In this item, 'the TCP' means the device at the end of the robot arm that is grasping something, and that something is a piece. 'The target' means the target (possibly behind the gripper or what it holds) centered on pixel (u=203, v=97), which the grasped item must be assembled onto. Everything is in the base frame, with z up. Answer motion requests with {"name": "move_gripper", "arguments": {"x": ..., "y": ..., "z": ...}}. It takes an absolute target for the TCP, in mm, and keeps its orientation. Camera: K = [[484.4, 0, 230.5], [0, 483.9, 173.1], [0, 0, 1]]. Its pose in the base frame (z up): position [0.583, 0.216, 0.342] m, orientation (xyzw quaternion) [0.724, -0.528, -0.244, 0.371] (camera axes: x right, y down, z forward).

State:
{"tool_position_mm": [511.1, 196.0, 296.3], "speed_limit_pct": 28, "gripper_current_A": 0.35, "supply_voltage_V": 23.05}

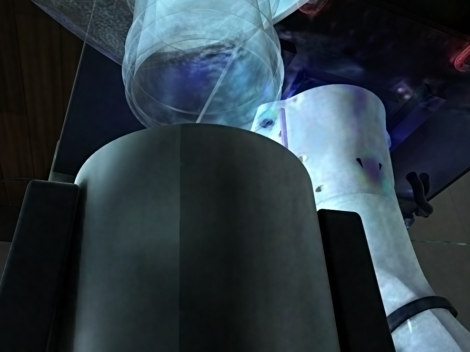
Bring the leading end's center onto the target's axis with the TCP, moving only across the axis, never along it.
{"name": "move_gripper", "arguments": {"x": 510.4, "y": 194.0, "z": 296.3}}
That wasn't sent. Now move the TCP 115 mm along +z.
{"name": "move_gripper", "arguments": {"x": 511.1, "y": 196.0, "z": 411.3}}
